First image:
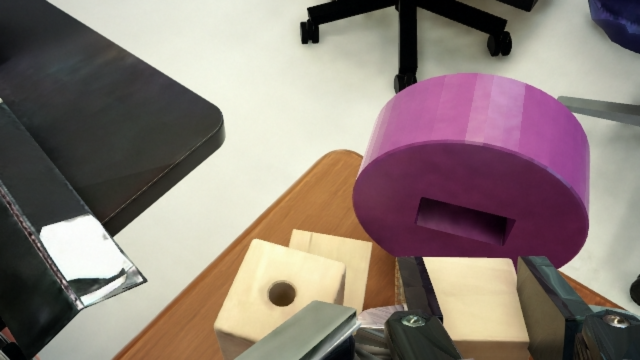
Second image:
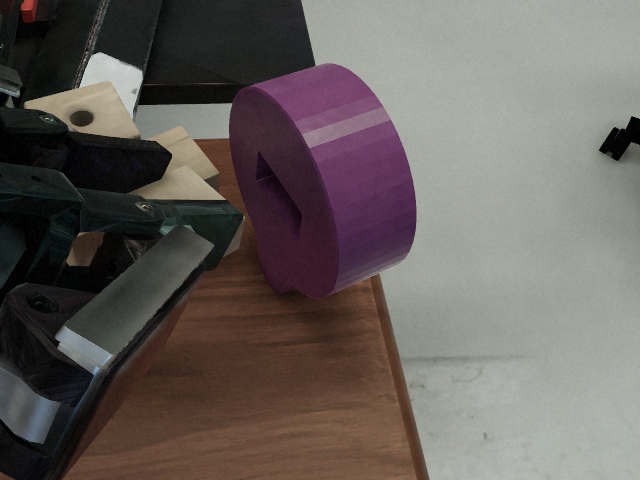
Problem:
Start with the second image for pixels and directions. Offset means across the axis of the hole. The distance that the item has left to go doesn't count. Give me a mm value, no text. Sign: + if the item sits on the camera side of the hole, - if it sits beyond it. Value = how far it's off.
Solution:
6.7
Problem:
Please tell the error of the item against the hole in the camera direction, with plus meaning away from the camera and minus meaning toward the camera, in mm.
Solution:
-6.7 mm
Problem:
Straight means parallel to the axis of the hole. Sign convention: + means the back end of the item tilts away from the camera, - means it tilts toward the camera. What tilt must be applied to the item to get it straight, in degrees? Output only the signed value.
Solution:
+17
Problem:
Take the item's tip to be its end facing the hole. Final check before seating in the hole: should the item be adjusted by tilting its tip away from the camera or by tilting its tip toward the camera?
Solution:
It should be adjusted by tilting its tip 17° toward the camera.
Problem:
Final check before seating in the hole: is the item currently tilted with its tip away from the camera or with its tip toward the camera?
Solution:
It is tilted with its tip 17° away from the camera.
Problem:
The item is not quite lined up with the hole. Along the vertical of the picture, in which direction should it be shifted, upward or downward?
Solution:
Downward
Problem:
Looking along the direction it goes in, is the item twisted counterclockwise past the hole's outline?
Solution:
Yes.
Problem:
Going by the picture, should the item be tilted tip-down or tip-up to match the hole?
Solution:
tip-down
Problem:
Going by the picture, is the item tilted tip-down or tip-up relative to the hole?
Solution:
tip-up
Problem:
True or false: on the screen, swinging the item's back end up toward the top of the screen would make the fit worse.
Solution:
False
